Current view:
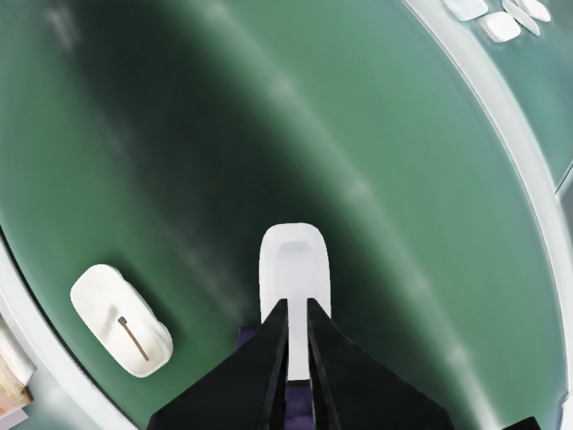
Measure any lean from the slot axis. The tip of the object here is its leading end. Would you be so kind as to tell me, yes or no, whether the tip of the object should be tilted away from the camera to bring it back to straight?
Yes

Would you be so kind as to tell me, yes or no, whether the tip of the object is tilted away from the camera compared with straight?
No

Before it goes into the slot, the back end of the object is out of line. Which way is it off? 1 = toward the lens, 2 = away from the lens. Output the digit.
2

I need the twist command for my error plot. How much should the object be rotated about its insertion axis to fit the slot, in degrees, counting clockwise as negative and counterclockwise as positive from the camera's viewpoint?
5.2°

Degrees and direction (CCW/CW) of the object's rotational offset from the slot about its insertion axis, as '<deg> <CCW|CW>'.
5.2 CW

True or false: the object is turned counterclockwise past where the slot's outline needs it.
False

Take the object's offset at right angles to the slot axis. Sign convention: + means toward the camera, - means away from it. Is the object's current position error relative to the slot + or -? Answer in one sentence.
The error is +.
